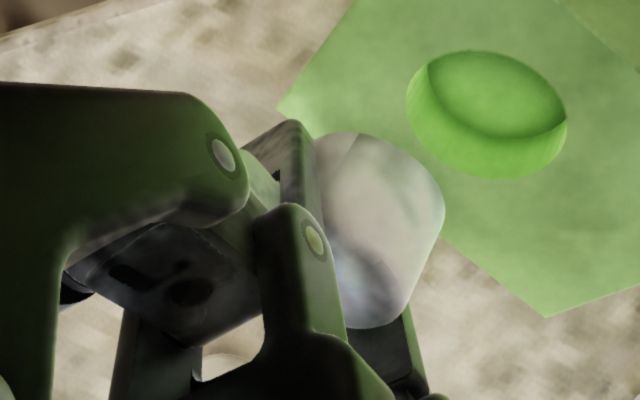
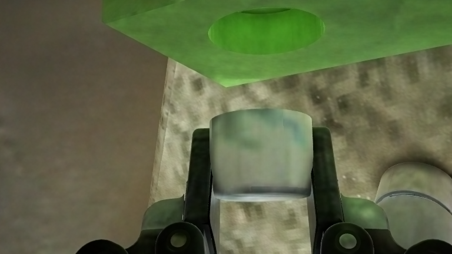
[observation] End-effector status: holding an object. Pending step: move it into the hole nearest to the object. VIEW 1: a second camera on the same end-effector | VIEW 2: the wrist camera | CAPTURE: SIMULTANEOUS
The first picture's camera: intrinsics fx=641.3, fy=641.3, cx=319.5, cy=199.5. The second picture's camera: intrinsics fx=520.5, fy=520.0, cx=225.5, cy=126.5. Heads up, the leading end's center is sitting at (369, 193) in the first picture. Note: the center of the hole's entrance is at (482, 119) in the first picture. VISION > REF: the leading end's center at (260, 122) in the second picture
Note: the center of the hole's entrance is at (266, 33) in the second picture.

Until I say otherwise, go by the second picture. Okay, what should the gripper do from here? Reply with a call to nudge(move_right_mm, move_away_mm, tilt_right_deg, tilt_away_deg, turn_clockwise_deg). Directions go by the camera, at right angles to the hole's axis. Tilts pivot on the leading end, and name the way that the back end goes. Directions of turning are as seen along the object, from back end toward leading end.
nudge(2.7, -16.5, 0, 0, 0)
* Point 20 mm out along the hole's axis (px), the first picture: (450, 187)
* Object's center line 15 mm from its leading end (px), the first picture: (338, 248)
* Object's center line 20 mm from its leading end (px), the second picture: (262, 188)
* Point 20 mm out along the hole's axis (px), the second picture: (268, 101)
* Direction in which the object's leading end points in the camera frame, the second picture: [-0.01, -0.97, 0.24]
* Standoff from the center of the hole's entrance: 22 mm
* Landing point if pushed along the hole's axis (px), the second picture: (257, 55)
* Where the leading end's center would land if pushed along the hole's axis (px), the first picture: (408, 124)
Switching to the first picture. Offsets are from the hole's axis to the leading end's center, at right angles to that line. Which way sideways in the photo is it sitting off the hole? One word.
left
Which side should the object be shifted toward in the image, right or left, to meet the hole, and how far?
Right, 13 mm
